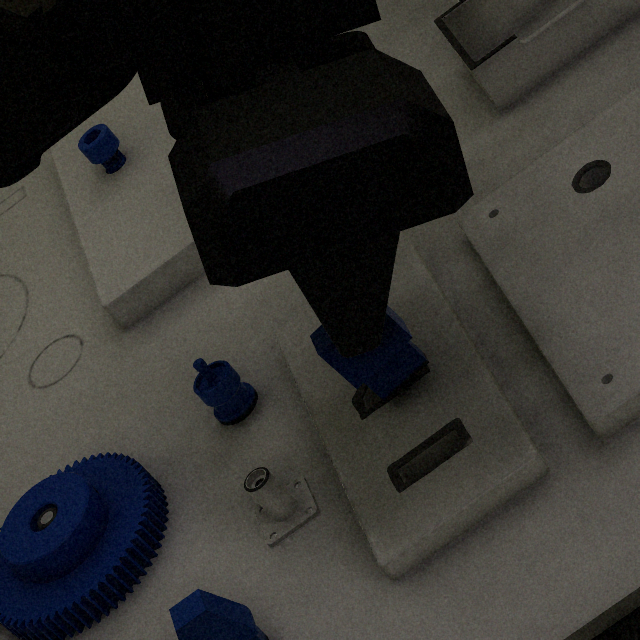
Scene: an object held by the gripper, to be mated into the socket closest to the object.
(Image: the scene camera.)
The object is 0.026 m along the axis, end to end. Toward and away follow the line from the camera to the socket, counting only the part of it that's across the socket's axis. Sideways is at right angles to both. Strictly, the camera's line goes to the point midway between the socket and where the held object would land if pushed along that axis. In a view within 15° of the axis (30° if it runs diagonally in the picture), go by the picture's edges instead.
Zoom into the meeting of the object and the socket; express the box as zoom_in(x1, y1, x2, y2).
zoom_in(320, 290, 500, 470)
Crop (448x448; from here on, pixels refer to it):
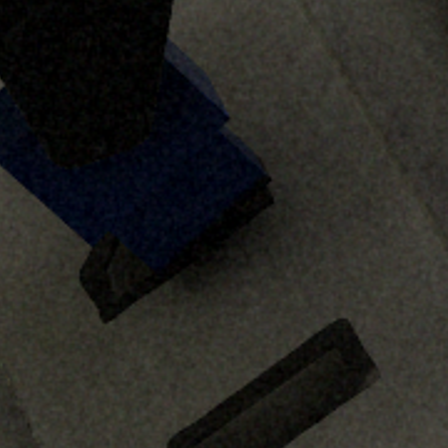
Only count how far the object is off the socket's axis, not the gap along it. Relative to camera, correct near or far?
Far
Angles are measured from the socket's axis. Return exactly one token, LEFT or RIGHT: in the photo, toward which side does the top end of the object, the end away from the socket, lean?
LEFT
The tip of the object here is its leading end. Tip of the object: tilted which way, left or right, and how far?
7° to the right
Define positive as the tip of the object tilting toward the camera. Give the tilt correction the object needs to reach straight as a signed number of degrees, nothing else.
-8
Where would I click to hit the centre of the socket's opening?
(170, 227)
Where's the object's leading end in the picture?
(209, 214)
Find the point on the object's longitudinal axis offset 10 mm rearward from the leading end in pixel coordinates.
(151, 161)
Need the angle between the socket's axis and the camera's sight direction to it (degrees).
53°
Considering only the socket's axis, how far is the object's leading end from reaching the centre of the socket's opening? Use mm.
3 mm
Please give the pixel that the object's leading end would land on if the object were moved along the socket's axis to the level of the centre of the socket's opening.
(224, 231)
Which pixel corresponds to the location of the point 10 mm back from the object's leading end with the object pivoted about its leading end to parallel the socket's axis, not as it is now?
(163, 159)
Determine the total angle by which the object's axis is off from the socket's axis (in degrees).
11°
